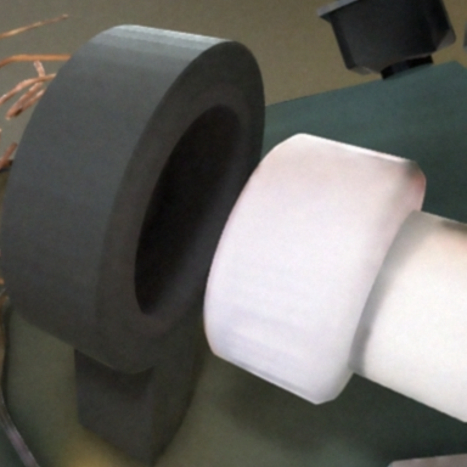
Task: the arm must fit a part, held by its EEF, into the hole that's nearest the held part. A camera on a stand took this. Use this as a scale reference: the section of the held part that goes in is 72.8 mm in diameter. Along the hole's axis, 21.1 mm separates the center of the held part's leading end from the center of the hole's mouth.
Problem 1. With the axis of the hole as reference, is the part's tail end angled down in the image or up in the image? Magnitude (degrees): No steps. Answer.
Down, 1°

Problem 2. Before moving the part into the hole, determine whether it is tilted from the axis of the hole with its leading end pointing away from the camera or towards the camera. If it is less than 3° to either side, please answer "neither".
neither

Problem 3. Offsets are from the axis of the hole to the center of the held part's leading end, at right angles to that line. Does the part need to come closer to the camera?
Yes.

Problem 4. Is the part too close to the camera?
No.

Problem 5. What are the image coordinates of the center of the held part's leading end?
(256, 244)

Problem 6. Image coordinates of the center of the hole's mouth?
(193, 215)

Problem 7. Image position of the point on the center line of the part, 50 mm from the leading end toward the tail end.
(439, 311)

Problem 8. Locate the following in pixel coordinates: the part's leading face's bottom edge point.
(215, 347)

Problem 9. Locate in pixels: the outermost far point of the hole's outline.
(226, 226)

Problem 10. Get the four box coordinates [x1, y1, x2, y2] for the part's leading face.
[200, 136, 303, 347]

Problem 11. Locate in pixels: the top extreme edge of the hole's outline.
(232, 108)

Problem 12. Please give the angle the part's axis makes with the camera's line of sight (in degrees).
74°

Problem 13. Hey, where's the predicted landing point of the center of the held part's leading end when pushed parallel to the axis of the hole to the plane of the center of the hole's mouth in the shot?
(193, 223)

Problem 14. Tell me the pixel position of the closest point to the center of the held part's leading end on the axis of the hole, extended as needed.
(256, 236)

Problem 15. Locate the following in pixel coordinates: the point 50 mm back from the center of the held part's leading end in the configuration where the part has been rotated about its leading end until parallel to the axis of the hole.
(440, 308)
